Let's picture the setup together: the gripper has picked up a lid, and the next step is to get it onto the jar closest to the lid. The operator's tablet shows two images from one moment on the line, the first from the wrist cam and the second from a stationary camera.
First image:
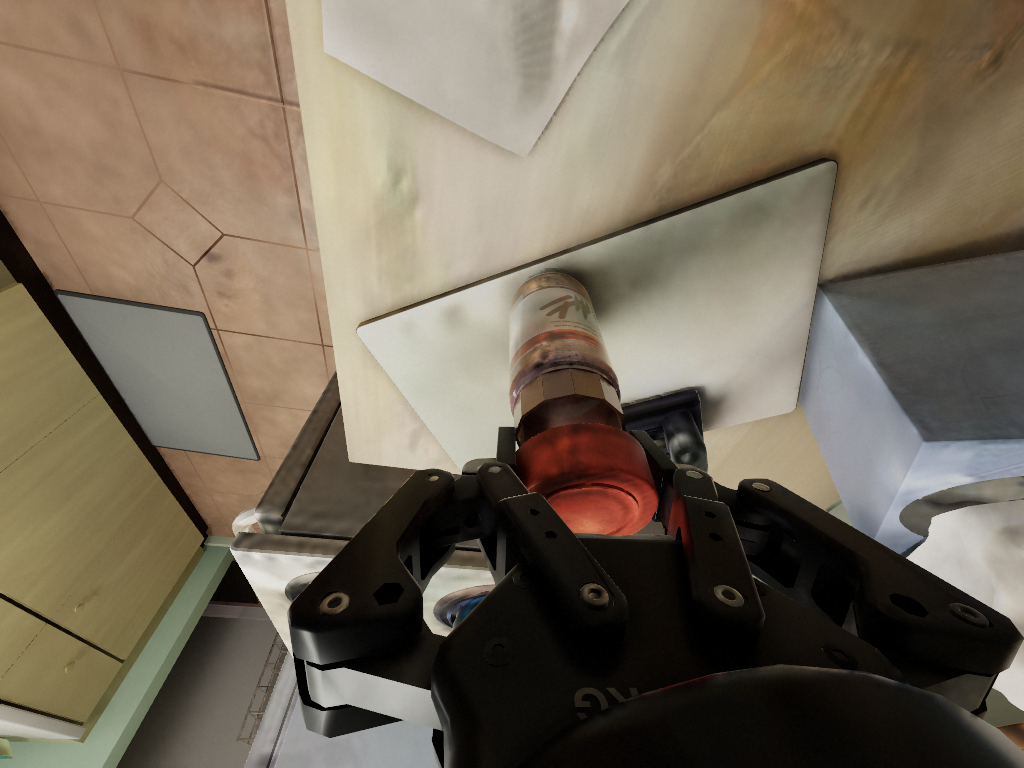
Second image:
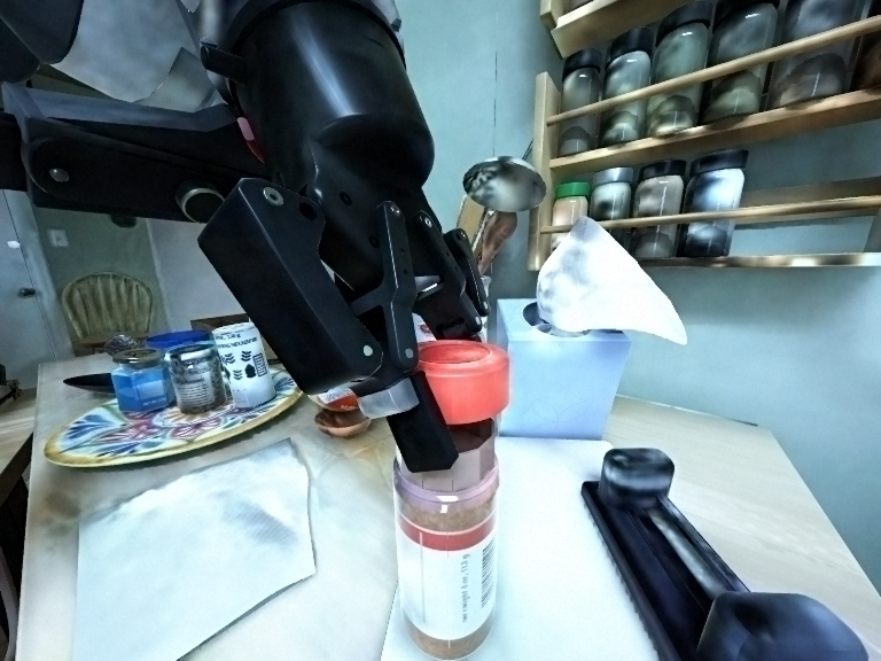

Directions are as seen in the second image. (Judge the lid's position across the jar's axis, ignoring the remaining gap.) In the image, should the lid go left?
Yes
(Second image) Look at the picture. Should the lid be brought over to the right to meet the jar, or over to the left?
left
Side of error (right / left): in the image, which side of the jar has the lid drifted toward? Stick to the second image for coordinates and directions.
Right
